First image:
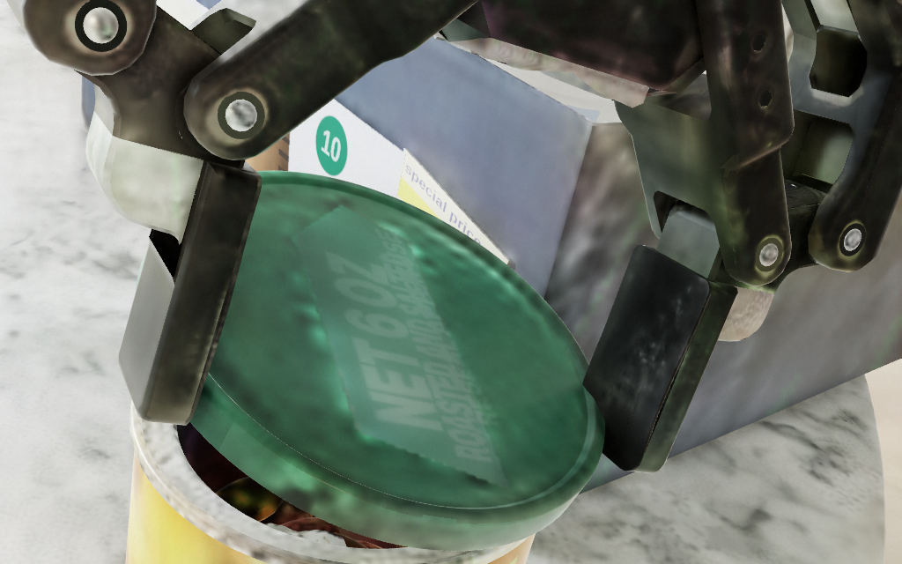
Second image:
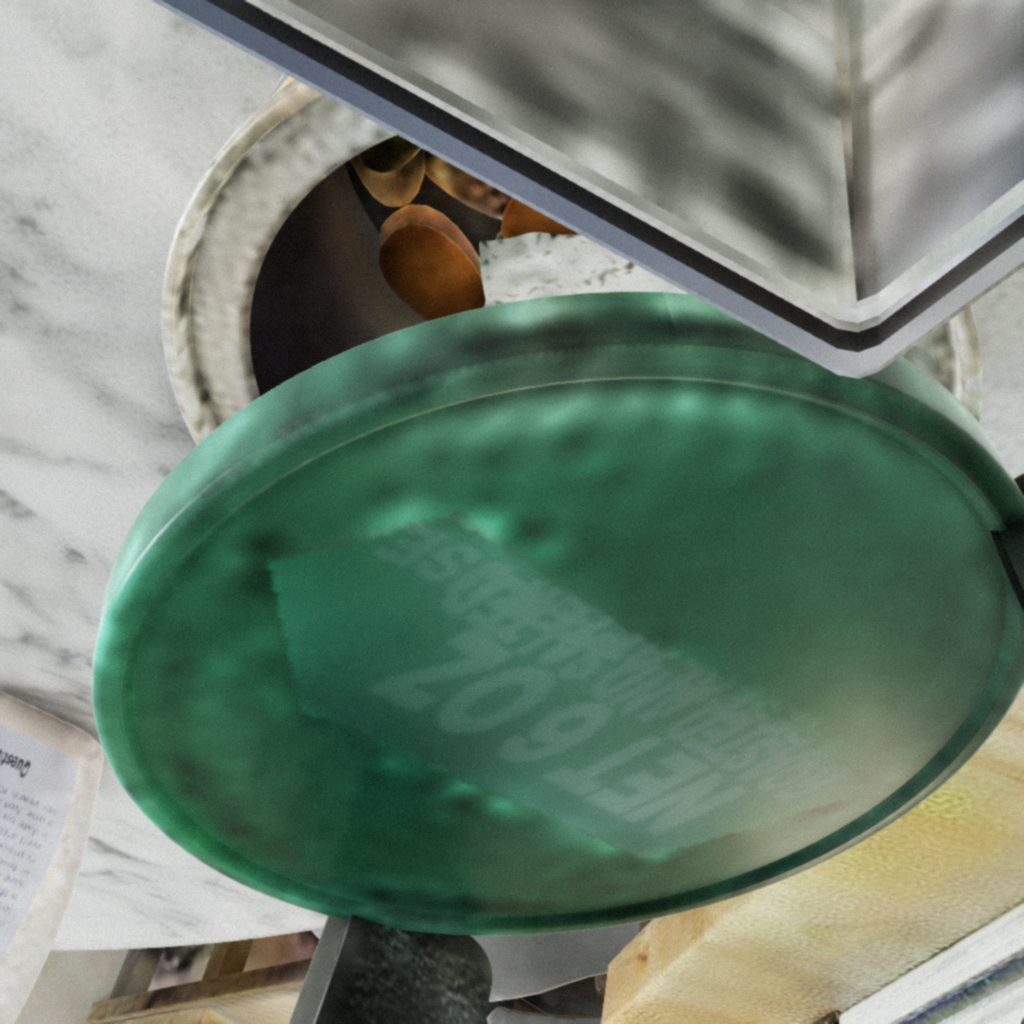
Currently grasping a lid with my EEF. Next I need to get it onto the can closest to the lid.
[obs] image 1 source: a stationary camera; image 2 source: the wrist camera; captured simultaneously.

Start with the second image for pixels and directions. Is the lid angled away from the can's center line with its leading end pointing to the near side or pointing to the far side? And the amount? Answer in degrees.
Far side, 3°

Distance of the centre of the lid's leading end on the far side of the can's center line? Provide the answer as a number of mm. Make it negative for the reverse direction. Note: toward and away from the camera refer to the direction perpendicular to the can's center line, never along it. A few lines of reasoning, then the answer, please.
The second image: leading end at (570, 665), can at (549, 427)
The first image: leading end at (377, 350), can at (353, 413)
Let g be the gap along the axis, d the offset away from the second image's camera, and s the offset to the right in the second image
s ≈ 6.8 mm
In the second image it looks 22.4 mm out along the axis: 0.69 g + 0.72 d - 0.03 s = 22.4
In the first image it looks 11.9 mm out along the axis: 0.8 g - 0.53 d - 0.27 s = 11.9
Solving: g = 23.2 mm, d = 9.1 mm
So: 9.1

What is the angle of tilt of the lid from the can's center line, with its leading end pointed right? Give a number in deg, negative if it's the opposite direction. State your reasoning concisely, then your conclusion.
Leading end at (570, 665)
10 mm back along its center line: (584, 752)
If it were straight, that would be at (555, 752)
The difference has a component of 28.4 px right
At about 10.82 px/mm, that's 28.4 / 10.82 = 2.6 mm
Its tail end leans asin(2.6 / 10) = 15° that way, so its leading end points left
So: -15
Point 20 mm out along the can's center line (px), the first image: (370, 330)
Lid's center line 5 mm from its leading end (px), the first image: (389, 331)
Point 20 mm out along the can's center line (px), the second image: (517, 569)
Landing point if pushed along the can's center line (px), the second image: (599, 497)
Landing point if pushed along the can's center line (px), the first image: (356, 450)
